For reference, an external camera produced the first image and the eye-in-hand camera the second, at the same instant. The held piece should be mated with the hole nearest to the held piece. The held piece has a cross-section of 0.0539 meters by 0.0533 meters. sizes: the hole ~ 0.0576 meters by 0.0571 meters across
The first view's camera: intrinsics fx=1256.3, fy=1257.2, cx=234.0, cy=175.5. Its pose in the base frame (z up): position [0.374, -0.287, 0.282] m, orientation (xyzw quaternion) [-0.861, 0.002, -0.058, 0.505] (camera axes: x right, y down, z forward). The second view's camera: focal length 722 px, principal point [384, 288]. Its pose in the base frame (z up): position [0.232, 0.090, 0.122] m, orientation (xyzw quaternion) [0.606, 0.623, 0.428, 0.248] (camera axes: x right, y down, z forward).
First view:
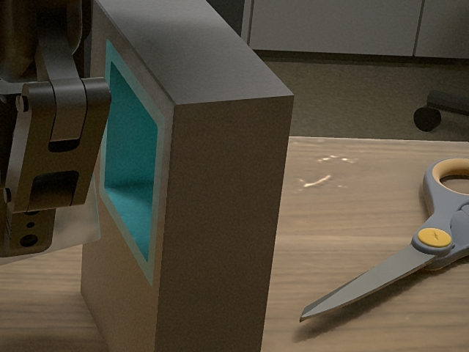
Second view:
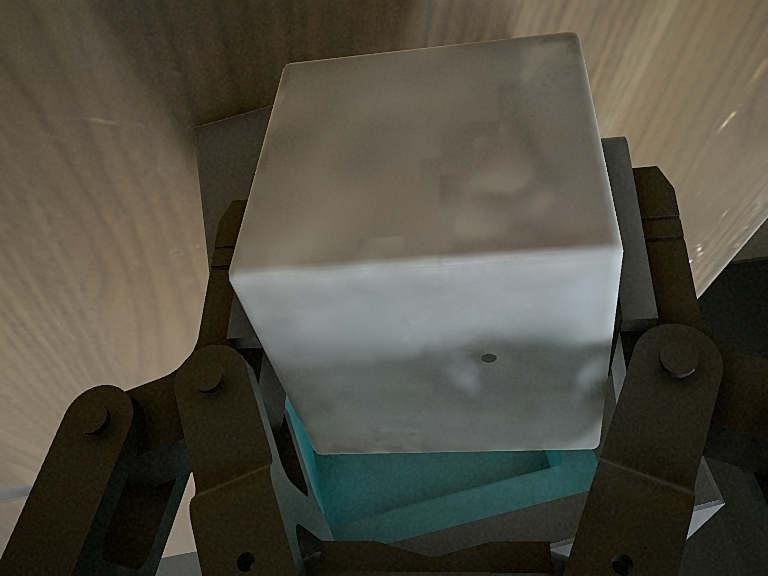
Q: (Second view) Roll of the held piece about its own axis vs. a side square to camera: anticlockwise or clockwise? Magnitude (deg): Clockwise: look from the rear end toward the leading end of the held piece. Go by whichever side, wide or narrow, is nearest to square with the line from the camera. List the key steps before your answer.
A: Across its leading end, its midline runs from [329, 345] to [583, 334]
Square to the camera, that would run from [329, 358] to [580, 321]
So it's rolled about 7° clockwise
=> Clockwise, 7°
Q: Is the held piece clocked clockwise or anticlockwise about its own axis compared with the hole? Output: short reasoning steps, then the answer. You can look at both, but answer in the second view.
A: Across its leading end, its midline runs from [329, 345] to [583, 334]
Matched to the hole, that would run from [330, 371] to [575, 309]
So it's rolled about 14° clockwise
=> Clockwise
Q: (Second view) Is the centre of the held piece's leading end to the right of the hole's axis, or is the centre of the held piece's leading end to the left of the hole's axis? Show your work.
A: Leading end at [453, 340], hole at [403, 378]
Gap along the axis ≈ 16.4 mm
Pushed straight in, it lands at [458, 370]
Its miss has a component of 55.3 px to the right
Scale that way ≈ 4.3 px/mm
Offset = 55.3 / 4.3 = 12.9 mm
=> Right
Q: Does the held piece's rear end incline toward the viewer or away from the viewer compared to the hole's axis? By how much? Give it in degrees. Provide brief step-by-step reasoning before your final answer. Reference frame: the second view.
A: Leading end at [453, 340]
50 mm back along its center line: [424, 157]
If it were straight, that would be at [427, 201]
The difference has a component of 47.5 px away from the viewer
At about 5.06 px/mm, that's 47.5 / 5.06 = 9.4 mm
Its rear end leans asin(9.4 / 50) = 11° that way, so its leading end points toward the viewer
=> Away, 11°
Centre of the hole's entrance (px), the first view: [128, 159]
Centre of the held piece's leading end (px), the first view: [77, 144]
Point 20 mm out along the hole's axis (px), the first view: [77, 164]
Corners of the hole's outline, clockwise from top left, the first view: [110, 59], [158, 126], [147, 263], [104, 187]
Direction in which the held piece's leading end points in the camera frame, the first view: [0.94, -0.24, 0.24]
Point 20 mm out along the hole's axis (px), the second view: [390, 342]
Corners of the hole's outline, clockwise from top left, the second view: [269, 308], [488, 247], [565, 463], [304, 533]
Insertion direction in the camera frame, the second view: [0.16, 0.49, 0.86]
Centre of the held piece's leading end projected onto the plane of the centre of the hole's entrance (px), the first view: [119, 140]
